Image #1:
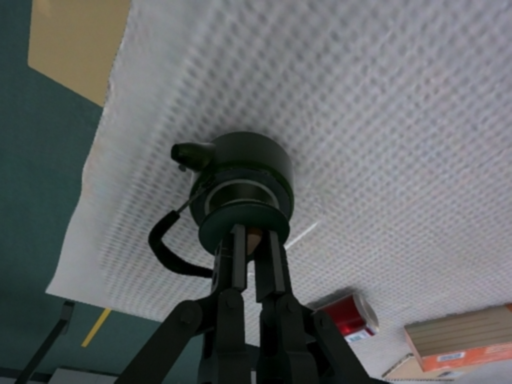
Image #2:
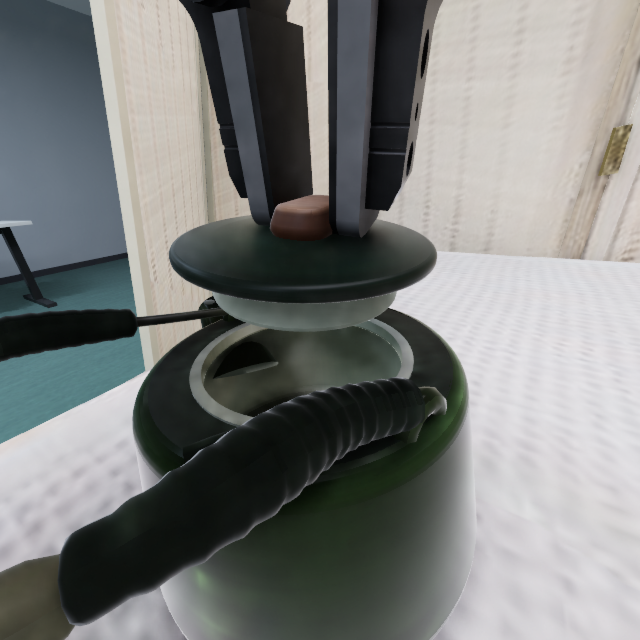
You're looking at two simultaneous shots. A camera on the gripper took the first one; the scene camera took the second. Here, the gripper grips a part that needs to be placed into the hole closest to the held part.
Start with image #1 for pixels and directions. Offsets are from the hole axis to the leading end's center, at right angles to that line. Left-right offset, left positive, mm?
-2.0 mm

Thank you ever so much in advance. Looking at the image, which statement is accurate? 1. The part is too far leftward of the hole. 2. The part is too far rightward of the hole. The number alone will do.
2

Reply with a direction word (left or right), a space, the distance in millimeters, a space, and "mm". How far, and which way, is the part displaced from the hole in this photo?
right 2.0 mm

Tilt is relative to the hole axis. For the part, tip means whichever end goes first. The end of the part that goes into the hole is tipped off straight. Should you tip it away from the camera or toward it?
away

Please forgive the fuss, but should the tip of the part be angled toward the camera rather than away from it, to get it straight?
No

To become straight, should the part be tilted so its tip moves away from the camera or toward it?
It should be tilted so its tip moves away from the camera.

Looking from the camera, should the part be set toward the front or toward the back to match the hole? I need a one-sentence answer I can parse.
It should be set toward the back.

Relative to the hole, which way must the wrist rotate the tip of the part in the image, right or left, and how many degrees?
Right, 5 degrees

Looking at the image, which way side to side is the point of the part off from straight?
Left
